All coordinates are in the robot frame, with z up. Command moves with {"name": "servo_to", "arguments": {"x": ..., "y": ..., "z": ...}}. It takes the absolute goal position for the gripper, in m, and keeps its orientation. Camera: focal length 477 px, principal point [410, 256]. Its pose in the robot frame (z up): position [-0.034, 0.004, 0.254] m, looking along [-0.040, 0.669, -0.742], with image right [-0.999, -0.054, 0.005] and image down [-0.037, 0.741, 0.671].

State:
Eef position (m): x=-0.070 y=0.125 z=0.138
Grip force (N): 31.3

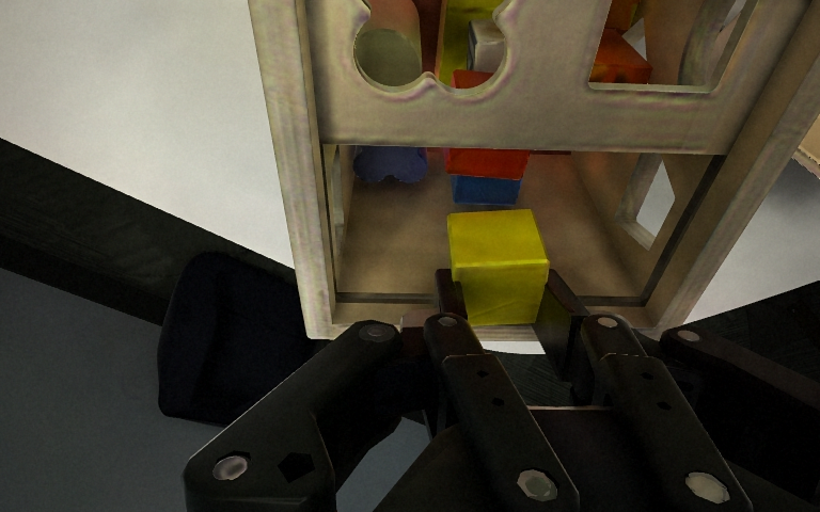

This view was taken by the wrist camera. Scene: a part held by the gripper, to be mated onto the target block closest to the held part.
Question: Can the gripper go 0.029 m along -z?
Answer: {"name": "servo_to", "arguments": {"x": -0.070, "y": 0.125, "z": 0.109}}
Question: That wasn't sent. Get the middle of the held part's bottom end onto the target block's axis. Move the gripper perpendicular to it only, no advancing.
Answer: {"name": "servo_to", "arguments": {"x": -0.076, "y": 0.126, "z": 0.138}}
